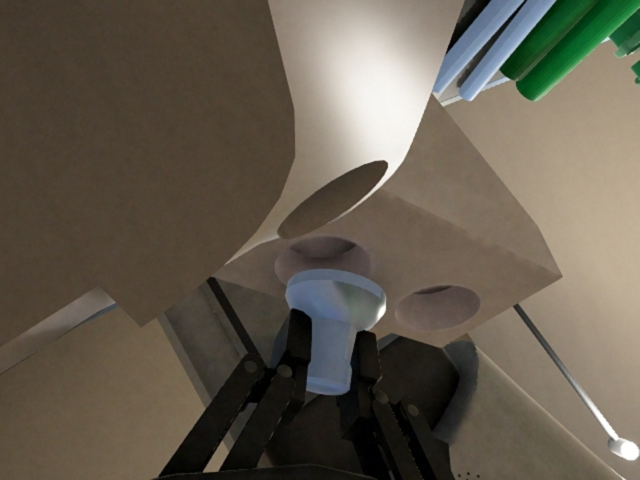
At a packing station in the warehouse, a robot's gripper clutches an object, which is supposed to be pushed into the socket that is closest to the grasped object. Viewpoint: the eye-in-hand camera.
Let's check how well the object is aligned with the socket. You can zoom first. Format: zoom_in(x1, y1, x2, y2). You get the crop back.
zoom_in(210, 170, 460, 420)
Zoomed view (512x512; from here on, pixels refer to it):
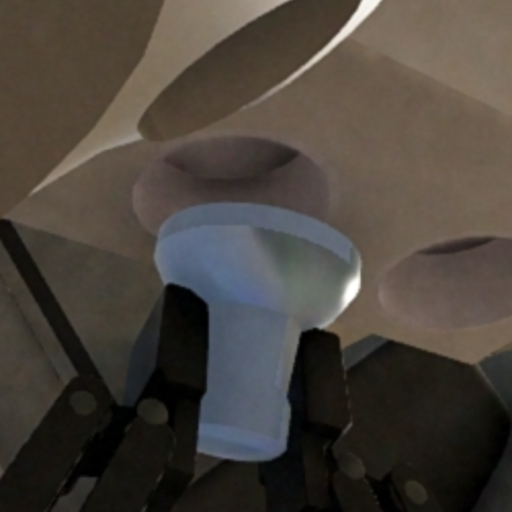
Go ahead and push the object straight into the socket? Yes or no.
No. Tilt the object's back end 11 degrees right and 8 degrees to the near side, pivoting on its leading end. Move the object 4.5 mm left. Then push it straight in.
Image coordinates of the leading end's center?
(258, 253)
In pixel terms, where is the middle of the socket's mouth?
(231, 201)
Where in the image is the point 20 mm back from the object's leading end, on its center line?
(241, 365)
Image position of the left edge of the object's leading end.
(159, 239)
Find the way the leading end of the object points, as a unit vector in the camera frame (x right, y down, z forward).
[0.16, -0.83, 0.53]
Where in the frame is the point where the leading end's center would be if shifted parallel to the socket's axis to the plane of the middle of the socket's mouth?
(255, 200)
